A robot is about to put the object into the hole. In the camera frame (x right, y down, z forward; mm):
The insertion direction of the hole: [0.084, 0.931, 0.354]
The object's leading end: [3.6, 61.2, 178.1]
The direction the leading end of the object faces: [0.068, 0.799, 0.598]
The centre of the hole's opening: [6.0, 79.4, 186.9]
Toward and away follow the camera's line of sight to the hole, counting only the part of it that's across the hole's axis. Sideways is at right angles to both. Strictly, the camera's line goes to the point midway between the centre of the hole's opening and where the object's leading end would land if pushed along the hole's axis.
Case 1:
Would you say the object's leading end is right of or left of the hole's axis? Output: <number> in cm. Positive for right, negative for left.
-0.1
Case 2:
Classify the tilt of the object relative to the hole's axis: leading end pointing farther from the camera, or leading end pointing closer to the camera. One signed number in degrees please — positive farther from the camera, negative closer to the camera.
+16
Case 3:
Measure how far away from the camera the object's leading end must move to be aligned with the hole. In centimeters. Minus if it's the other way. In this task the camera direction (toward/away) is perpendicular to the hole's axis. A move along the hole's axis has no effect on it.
+0.2
